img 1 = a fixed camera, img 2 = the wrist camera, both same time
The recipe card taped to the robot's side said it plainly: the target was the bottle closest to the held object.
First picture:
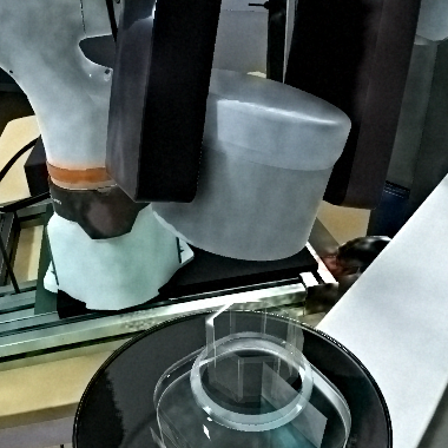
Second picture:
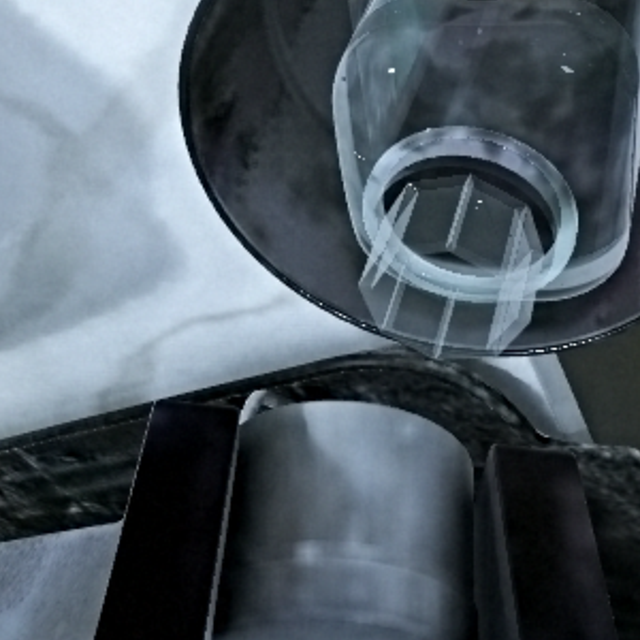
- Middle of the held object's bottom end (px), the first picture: (230, 216)
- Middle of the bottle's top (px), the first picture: (253, 327)
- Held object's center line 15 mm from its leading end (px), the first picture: (258, 118)
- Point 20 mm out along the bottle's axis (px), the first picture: (257, 229)
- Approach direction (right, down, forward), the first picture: [-0.02, 0.73, 0.69]
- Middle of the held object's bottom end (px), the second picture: (344, 468)
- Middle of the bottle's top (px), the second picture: (442, 304)
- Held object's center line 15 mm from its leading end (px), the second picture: (336, 628)
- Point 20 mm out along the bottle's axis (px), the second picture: (397, 455)
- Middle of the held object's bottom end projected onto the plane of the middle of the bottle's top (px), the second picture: (403, 292)
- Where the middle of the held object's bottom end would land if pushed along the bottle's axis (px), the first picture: (231, 333)

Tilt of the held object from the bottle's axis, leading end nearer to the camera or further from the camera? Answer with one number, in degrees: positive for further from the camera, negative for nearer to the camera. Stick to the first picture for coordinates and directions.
-2.2

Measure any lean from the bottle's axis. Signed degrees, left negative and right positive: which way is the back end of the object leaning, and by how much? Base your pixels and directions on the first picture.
+13.6°

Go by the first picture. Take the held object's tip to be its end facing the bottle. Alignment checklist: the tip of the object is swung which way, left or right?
left

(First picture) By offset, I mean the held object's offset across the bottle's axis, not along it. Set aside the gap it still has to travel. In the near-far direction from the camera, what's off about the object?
It's too near the camera.

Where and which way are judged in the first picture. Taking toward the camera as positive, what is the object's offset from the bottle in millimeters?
1.6 mm
